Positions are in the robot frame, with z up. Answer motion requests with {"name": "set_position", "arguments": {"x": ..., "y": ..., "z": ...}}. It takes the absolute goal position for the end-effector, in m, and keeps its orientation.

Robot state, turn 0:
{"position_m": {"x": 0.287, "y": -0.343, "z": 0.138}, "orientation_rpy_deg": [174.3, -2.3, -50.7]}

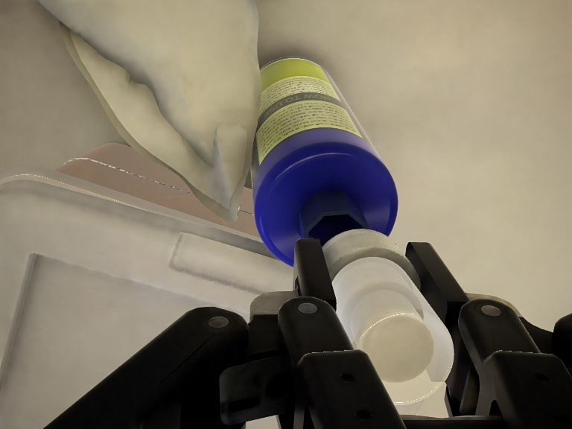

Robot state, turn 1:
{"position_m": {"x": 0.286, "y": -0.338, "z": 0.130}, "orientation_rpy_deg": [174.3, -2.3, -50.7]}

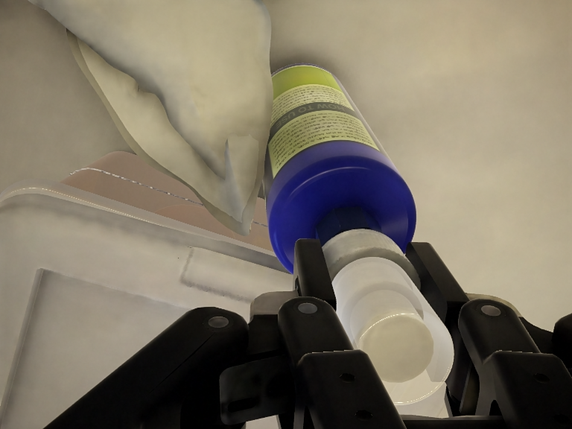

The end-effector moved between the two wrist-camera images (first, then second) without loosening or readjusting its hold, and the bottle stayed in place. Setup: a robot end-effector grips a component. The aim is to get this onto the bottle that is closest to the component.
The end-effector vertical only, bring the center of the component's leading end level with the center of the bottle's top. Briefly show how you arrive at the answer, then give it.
Now at {"x": 0.286, "y": -0.338, "z": 0.130}
Move by {"x": 0.000, "y": 0.000, "z": -0.014}
x: 0.286 + 0.000 = 0.286
y: -0.338 + 0.000 = -0.338
z: 0.130 - 0.014 = 0.116
=> {"name": "set_position", "arguments": {"x": 0.286, "y": -0.338, "z": 0.116}}
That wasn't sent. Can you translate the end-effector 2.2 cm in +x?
{"name": "set_position", "arguments": {"x": 0.308, "y": -0.338, "z": 0.130}}
